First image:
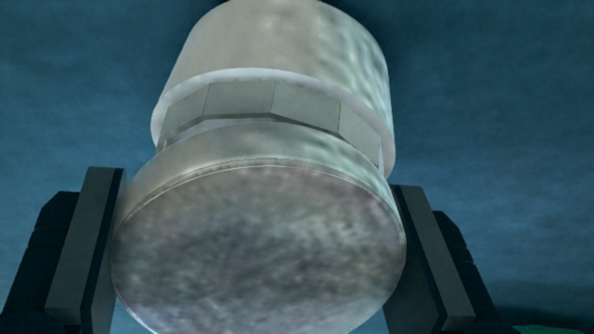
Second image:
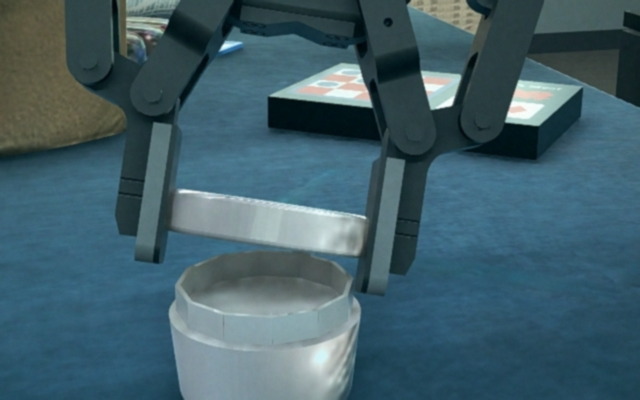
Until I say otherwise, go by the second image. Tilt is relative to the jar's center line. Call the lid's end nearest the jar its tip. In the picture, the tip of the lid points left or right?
left
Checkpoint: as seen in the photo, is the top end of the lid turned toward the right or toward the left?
right
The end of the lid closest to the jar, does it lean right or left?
It leans left.
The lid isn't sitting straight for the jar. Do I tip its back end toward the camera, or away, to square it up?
Toward
